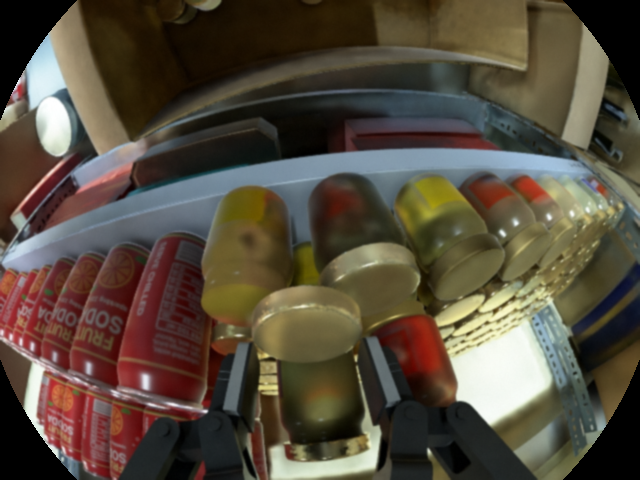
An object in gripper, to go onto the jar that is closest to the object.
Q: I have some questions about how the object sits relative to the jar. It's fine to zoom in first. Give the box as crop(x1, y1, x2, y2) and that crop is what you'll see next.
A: crop(150, 120, 490, 460)
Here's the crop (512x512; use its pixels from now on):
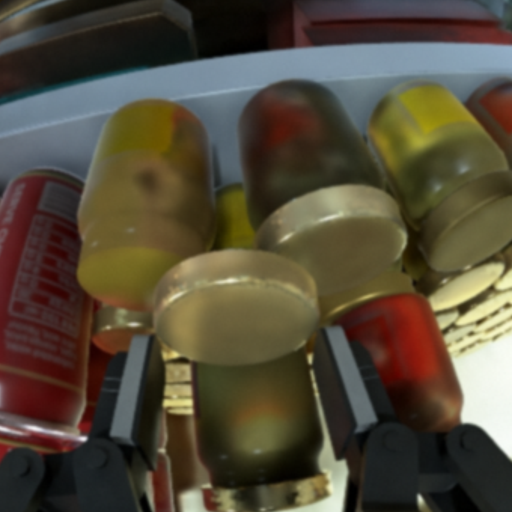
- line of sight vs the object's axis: 55 degrees
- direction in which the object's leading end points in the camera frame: [-0.08, -0.57, 0.81]

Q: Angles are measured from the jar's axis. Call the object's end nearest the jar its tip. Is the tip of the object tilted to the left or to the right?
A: The tip is tilted to the right.

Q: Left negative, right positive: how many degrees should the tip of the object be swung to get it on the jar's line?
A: -4°
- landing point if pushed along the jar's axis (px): (233, 282)

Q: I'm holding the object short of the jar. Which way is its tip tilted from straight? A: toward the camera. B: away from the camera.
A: B

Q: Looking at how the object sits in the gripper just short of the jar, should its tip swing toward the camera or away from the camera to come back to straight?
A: Its tip should swing 10° toward the camera.
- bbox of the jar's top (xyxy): [76, 247, 209, 312]
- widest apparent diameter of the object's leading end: 163 px
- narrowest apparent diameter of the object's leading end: 95 px
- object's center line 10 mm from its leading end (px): (237, 330)
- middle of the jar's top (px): (142, 285)
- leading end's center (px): (235, 303)

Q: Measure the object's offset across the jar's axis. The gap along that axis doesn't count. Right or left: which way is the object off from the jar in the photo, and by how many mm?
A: Right, 29.4 mm

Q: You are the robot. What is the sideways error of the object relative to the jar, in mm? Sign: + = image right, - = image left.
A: +29.4 mm
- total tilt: 10 degrees
